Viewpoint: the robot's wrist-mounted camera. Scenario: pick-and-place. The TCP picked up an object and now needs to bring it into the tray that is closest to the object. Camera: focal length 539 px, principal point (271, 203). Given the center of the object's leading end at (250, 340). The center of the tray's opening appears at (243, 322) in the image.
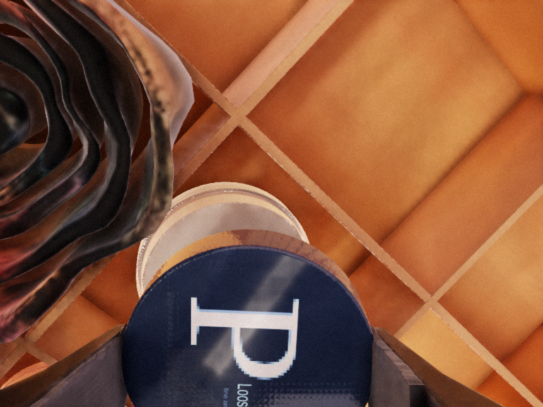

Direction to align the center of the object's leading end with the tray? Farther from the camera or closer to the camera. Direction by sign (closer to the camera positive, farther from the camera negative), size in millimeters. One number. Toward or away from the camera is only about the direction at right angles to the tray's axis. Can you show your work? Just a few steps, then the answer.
Leading end at (250, 340), tray at (243, 322)
Gap along the axis ≈ 8.0 mm
Pushed straight in, it lands at (246, 326)
Its miss has a component of 4.5 px farther from the camera
Scale that way ≈ 3.07 px/mm
Offset = 4.5 / 3.07 = 1.5 mm
Final answer: 1.5
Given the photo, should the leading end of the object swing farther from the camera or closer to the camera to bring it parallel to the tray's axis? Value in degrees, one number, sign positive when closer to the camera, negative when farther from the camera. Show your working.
Leading end at (250, 340)
10 mm back along its center line: (249, 359)
If it were straight, that would be at (257, 359)
The difference has a component of 2.7 px closer to the camera
At about 3.37 px/mm, that's 2.7 / 3.37 = 0.8 mm
Its tail end leans asin(0.8 / 10) = 5° that way, so its leading end points farther from the camera
Final answer: 5
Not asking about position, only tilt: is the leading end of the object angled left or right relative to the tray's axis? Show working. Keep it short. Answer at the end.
Leading end at (250, 340)
10 mm back along its center line: (249, 359)
If it were straight, that would be at (257, 359)
The difference has a component of 7.5 px left
At about 3.91 px/mm, that's 7.5 / 3.91 = 1.9 mm
Its tail end leans asin(1.9 / 10) = 11° that way, so its leading end points right
Final answer: Right
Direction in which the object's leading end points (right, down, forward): [0.01, -0.24, 0.97]
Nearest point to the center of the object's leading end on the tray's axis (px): (247, 336)
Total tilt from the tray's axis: 12 degrees
